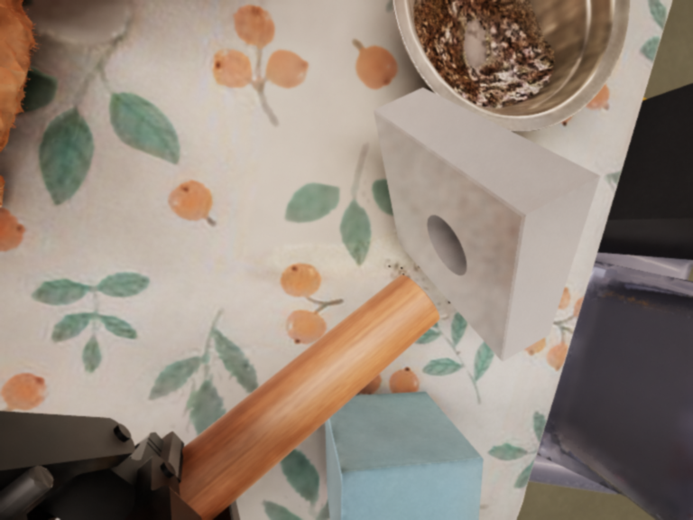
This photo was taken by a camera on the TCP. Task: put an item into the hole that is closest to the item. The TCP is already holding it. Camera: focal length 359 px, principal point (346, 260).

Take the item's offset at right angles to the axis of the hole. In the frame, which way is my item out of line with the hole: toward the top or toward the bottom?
bottom
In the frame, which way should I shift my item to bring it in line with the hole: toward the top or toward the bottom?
top
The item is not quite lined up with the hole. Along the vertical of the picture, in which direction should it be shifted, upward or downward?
Upward
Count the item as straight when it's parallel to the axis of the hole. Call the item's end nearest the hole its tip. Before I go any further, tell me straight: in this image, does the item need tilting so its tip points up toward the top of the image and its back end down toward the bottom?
No
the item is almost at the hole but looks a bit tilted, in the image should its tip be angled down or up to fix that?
its tip should be angled down.
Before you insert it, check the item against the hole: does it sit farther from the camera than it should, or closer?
Closer
